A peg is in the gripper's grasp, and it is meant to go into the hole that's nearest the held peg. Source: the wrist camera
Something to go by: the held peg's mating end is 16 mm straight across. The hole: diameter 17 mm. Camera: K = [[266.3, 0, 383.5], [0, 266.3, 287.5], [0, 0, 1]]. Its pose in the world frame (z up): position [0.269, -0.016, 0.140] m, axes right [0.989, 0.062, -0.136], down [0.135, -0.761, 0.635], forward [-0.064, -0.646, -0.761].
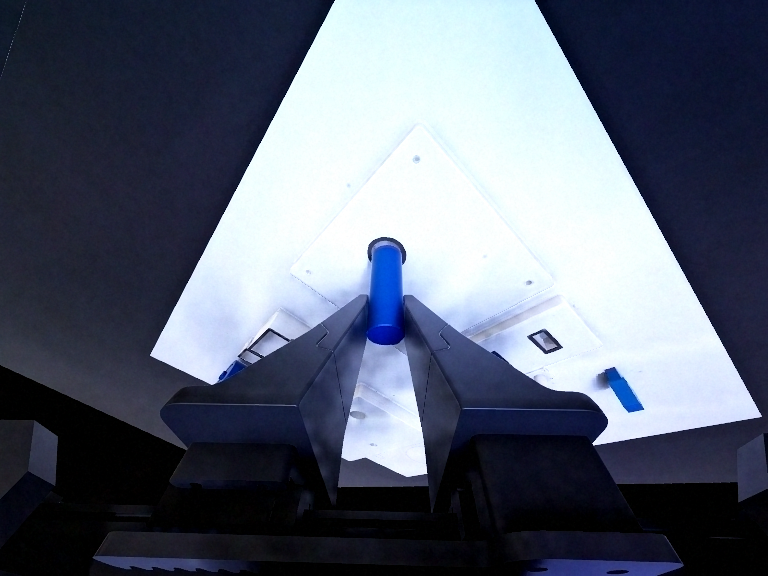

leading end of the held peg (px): (386, 256)
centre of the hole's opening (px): (386, 254)
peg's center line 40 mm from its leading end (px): (386, 317)
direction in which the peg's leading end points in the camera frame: [0.01, -0.75, 0.67]
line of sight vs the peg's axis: 41 degrees
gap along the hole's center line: 5 mm
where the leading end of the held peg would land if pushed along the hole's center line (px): (388, 251)
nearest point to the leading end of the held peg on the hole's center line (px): (385, 259)
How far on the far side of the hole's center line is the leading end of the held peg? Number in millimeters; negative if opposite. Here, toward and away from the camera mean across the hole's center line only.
-2
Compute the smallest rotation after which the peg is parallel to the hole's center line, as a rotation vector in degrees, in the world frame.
[-8, -8, 0]
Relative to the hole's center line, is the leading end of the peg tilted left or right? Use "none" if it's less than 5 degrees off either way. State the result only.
left
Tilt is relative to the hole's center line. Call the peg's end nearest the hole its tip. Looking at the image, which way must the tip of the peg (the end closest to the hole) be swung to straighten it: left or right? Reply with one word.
right
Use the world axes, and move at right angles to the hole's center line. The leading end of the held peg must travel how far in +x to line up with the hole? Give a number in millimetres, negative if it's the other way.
-1
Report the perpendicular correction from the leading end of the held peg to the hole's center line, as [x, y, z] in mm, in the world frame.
[-0.8, -2.2, 0.0]
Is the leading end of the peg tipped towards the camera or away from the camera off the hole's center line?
towards
